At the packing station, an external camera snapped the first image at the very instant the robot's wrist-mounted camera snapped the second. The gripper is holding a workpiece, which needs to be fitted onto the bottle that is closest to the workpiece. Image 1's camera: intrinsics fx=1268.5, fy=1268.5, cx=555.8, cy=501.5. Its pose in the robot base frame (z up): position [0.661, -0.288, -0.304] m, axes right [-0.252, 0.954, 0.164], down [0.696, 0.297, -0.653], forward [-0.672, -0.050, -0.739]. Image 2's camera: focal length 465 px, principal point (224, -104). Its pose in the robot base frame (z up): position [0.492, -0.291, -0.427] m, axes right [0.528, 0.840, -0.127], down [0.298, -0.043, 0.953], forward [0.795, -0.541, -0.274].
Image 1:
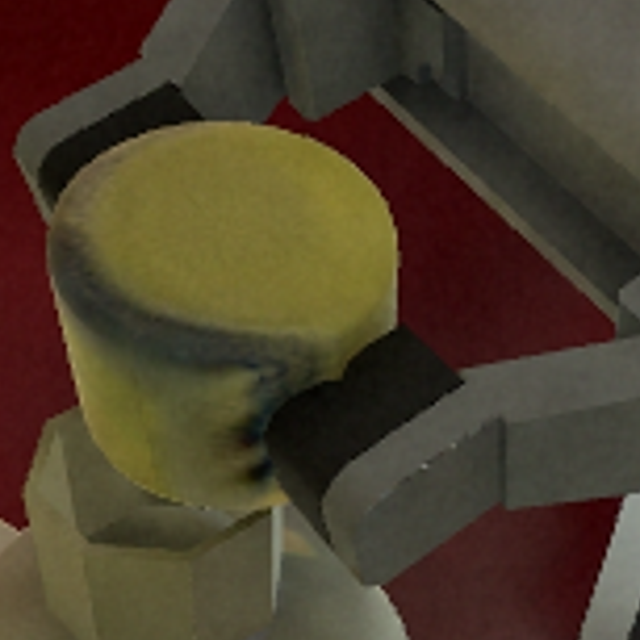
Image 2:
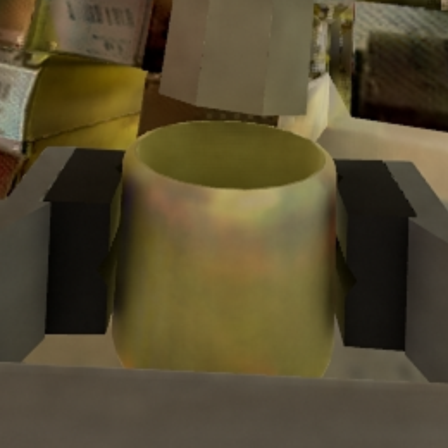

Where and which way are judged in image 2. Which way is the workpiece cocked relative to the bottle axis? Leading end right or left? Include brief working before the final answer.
Leading end at (229, 148)
20 mm back along its center line: (224, 287)
If it were straight, that would be at (213, 294)
The difference has a component of 10.6 px right
At about 6.56 px/mm, that's 10.6 / 6.56 = 1.6 mm
Its tail end leans asin(1.6 / 20) = 5° that way, so its leading end points left
Final answer: left

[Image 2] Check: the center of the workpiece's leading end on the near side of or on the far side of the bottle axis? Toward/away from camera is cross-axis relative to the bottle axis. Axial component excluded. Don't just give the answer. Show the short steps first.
Image 2: leading end at (229, 148), bottle at (232, 99)
Image 1: leading end at (240, 390), bottle at (158, 466)
Let g be the gap along the axis, d the offset away from image 2's camera, and s the offset to the right in image 2
s ≈ 0.4 mm
In image 2 it looks 7.3 mm out along the axis: 0.99 g - 0.13 d = 7.3
In image 1 it looks 9.6 mm across the axis (right is positive): -0.87 d + 0.5 s = 9.6
Solving: g = 6.0 mm, d = -10.8 mm
Final answer: near side

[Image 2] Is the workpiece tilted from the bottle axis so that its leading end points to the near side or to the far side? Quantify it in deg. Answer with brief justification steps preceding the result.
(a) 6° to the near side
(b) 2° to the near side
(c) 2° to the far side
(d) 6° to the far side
Leading end at (229, 148)
20 mm back along its center line: (224, 287)
If it were straight, that would be at (213, 294)
The difference has a component of 7.1 px to the far side
At about 3.49 px/mm, that's 7.1 / 3.49 = 2.0 mm
Its tail end leans asin(2.0 / 20) = 6° that way, so its leading end points to the near side
Final answer: a
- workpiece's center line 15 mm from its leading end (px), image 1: (232, 300)
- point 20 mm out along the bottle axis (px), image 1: (145, 331)
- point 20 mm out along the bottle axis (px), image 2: (219, 221)
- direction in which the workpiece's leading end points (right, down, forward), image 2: [0.04, -0.98, 0.18]
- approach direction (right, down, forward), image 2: [0.13, -0.95, 0.27]
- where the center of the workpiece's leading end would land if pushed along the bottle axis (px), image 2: (233, 109)
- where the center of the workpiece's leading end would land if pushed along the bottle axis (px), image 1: (241, 427)

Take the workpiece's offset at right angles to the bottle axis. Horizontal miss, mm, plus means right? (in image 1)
9.3 mm
